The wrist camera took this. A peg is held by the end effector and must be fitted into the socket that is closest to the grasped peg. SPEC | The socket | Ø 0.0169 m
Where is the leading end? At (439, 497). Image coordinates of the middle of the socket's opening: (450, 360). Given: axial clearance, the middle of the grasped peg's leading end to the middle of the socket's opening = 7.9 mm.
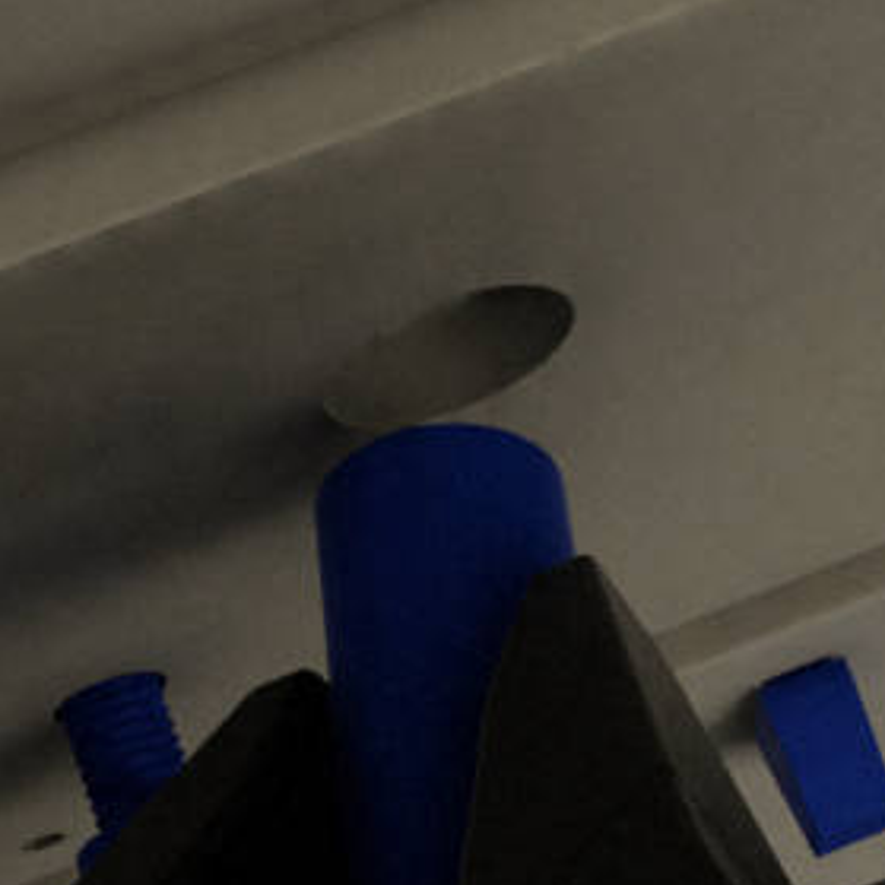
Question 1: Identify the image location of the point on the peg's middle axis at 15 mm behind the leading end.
(464, 691)
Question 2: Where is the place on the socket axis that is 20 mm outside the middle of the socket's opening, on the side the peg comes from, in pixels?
(563, 632)
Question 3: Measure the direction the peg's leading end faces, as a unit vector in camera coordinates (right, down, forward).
[-0.12, -0.78, 0.62]
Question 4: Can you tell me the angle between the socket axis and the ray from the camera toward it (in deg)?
66
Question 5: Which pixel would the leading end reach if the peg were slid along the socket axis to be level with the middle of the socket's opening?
(397, 393)
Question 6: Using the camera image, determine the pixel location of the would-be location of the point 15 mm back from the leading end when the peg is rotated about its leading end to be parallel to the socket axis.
(523, 705)
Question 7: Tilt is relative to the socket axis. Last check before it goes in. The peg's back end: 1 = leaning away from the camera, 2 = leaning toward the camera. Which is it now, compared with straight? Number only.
2
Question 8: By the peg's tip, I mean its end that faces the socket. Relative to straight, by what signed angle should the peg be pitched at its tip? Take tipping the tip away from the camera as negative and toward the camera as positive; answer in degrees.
+17°
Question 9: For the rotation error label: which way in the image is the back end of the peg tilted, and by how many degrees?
Left, 11°
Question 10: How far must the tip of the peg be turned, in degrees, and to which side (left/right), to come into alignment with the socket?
11 degrees, left
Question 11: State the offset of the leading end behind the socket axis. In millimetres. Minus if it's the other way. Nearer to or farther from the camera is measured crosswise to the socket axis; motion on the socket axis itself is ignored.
2
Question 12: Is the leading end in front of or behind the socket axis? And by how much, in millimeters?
2 mm behind
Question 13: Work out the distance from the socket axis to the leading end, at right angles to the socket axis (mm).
4
